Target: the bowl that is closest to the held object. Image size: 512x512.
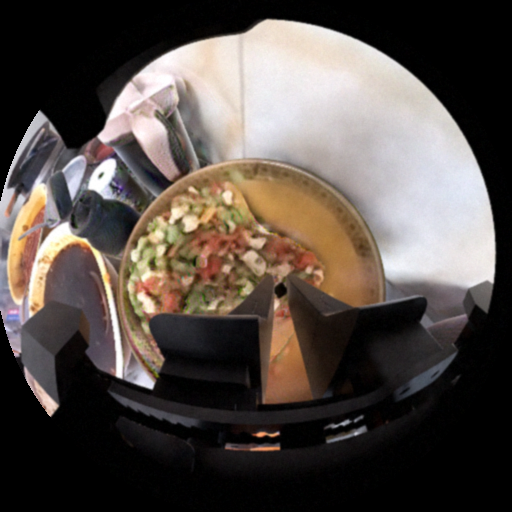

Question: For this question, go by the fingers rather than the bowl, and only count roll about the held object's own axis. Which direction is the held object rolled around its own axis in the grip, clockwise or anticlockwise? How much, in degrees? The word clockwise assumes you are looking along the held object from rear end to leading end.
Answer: 34° anticlockwise

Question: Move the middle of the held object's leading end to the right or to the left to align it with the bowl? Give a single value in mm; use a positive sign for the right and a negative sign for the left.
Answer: -20.0
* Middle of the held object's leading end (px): (279, 289)
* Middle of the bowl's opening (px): (248, 289)
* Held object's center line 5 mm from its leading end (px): (280, 290)
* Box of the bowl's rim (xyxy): [121, 162, 378, 417]
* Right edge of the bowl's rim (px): (379, 284)
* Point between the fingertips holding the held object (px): (277, 282)
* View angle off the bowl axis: 2°
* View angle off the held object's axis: 12°
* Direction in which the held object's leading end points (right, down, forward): [-0.02, 0.05, 1.00]
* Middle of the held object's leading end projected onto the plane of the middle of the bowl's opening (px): (278, 289)
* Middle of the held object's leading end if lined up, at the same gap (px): (248, 289)
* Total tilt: 8°
